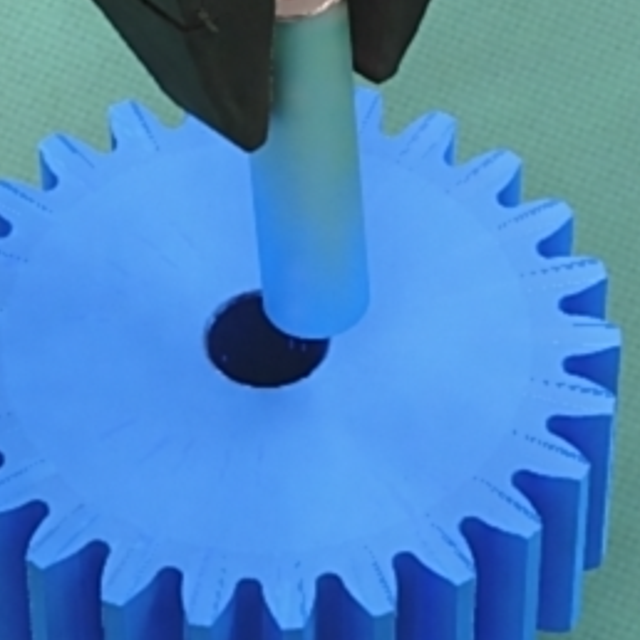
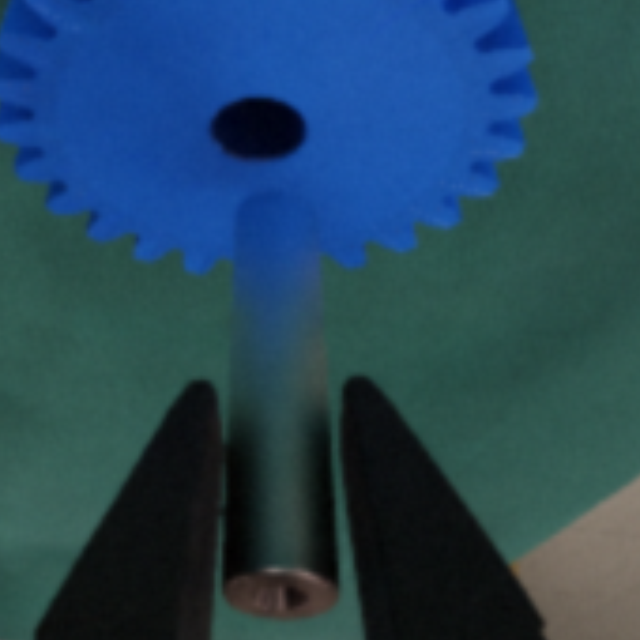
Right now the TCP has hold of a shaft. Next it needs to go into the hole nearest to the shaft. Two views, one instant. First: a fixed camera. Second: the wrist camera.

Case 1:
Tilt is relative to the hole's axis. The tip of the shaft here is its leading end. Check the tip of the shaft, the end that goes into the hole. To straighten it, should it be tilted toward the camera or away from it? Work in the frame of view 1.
Away from it

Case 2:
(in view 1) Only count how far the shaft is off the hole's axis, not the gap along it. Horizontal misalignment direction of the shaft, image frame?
right

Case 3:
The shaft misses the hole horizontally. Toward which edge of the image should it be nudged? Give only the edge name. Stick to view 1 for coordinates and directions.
left

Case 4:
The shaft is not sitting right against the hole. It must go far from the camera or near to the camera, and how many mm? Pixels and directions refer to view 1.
Far from the camera, by 3.5 mm.

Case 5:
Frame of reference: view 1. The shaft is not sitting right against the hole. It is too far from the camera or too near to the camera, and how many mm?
Too near to the camera, by 3.5 mm.

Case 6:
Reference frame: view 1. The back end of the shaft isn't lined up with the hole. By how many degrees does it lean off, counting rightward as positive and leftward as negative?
-3°
